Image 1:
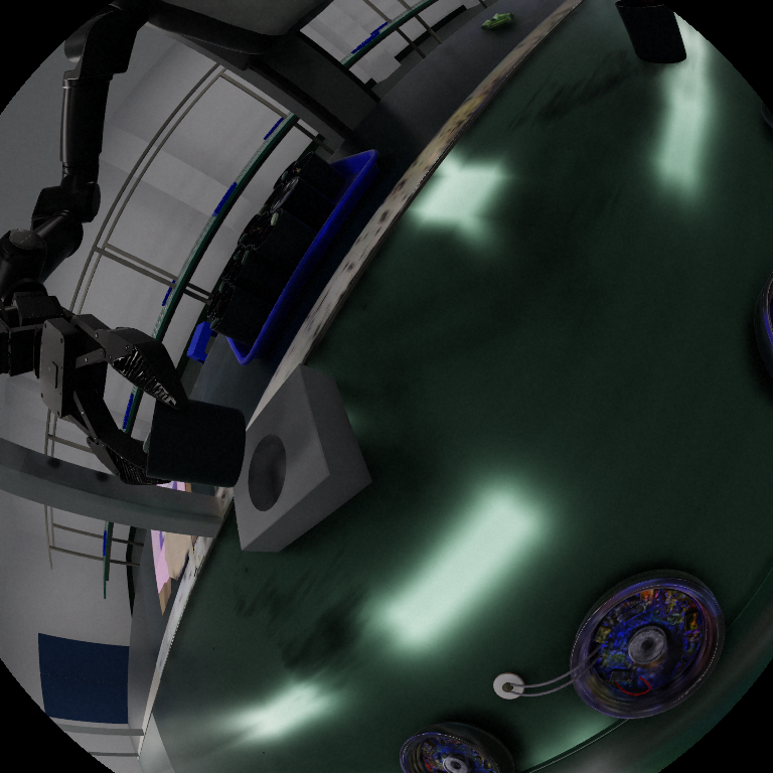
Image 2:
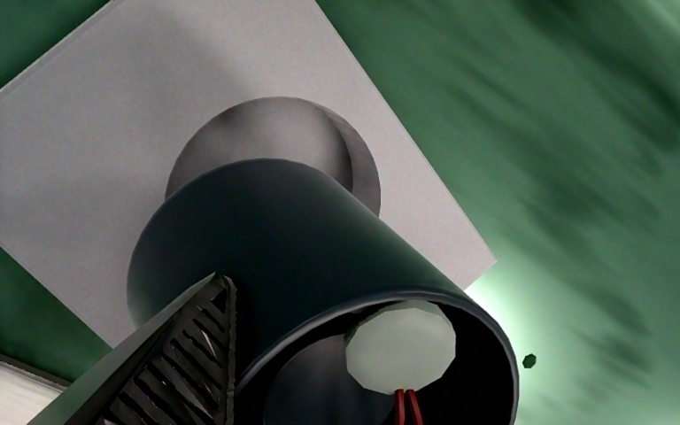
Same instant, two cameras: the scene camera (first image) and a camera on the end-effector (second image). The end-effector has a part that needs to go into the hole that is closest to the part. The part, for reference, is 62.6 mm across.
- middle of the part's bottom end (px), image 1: [235, 448]
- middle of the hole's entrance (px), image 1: [265, 472]
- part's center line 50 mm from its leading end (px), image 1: [174, 438]
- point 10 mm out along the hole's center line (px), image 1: [254, 470]
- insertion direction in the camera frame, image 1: [0.65, 0.31, 0.69]
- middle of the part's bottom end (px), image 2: [252, 272]
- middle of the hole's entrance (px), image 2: [277, 208]
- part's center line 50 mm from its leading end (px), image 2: [328, 387]
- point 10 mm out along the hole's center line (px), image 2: [286, 217]
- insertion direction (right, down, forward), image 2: [-0.32, -0.26, 0.91]
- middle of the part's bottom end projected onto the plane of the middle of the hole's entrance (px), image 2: [233, 241]
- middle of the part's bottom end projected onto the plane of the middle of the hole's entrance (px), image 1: [263, 455]
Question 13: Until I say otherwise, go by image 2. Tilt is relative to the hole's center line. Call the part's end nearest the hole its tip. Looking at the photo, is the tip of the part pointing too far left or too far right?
It's pointing too far left.
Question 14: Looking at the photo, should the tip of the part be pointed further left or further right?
It should be pointed further right.
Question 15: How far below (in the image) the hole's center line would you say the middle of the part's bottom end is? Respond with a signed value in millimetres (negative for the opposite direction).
8.8
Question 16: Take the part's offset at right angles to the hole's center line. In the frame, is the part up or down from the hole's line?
It's down from the line in the frame.
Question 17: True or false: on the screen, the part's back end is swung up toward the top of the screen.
False
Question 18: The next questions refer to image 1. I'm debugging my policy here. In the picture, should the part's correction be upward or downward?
Downward
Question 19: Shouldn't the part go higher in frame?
No
